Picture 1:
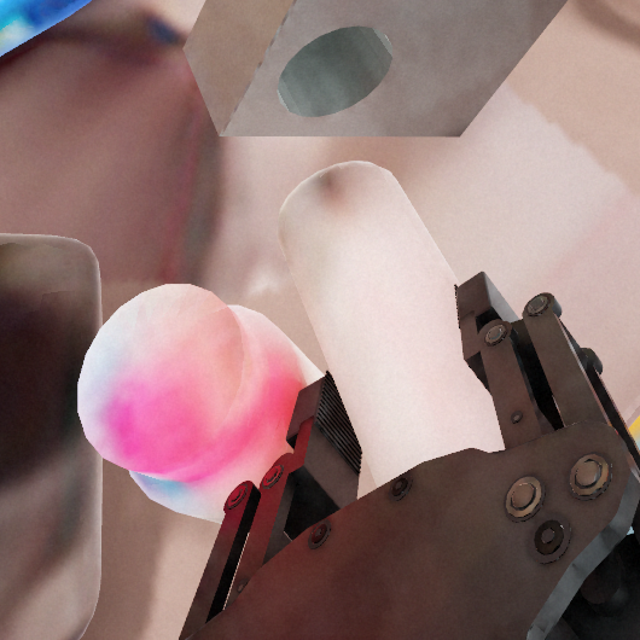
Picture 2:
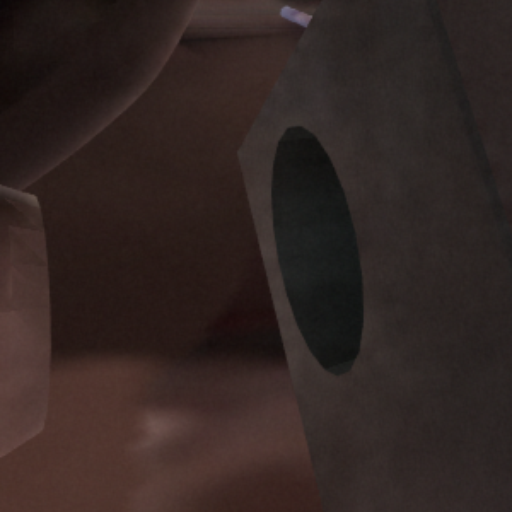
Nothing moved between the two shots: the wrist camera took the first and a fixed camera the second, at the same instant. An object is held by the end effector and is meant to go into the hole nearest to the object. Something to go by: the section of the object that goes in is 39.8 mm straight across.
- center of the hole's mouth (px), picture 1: [337, 73]
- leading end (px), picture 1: [334, 202]
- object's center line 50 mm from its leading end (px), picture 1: [408, 348]
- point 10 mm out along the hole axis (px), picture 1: [350, 95]
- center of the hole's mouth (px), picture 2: [312, 249]
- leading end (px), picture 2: [35, 311]
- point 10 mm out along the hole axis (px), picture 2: [243, 265]
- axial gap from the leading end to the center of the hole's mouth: 33.6 mm
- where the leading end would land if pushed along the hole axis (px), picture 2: [272, 257]
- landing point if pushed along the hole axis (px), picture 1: [293, 123]
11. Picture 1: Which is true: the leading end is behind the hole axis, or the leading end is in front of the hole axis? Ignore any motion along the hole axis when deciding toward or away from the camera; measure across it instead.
behind
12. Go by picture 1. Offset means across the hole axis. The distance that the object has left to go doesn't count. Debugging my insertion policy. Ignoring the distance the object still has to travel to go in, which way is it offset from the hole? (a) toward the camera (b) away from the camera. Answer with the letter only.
b
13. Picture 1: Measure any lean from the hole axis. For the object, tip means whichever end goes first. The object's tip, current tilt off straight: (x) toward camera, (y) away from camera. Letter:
y
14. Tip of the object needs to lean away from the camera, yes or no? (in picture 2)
No
